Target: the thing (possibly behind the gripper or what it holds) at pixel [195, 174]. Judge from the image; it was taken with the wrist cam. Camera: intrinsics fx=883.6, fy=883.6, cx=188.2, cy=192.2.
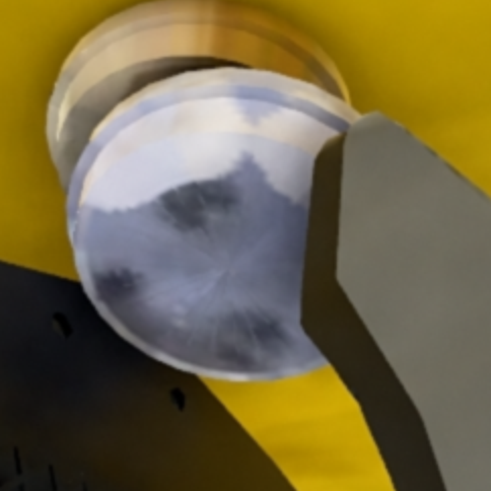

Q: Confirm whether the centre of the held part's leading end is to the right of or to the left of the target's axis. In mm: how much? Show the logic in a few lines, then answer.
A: Leading end at (239, 215), target at (195, 174)
Gap along the axis ≈ 4.6 mm
Pushed straight on, it lands at (242, 175)
Its miss has a component of 46.7 px to the right
Scale that way ≈ 12.3 px/mm
Offset = 46.7 / 12.3 = 3.8 mm
Final answer: 3.8 mm right
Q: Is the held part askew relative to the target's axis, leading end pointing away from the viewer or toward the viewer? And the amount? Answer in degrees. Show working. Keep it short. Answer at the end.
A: Leading end at (239, 215)
10 mm back along its center line: (223, 302)
If it were straight, that would be at (234, 316)
The difference has a component of 11.6 px toward the viewer
At about 9.39 px/mm, that's 11.6 / 9.39 = 1.2 mm
Its tail end leans asin(1.2 / 10) = 7° that way, so its leading end points away from the viewer
Final answer: 7 degrees away
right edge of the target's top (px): (338, 187)
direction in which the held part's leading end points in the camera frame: [0.16, -0.57, 0.80]
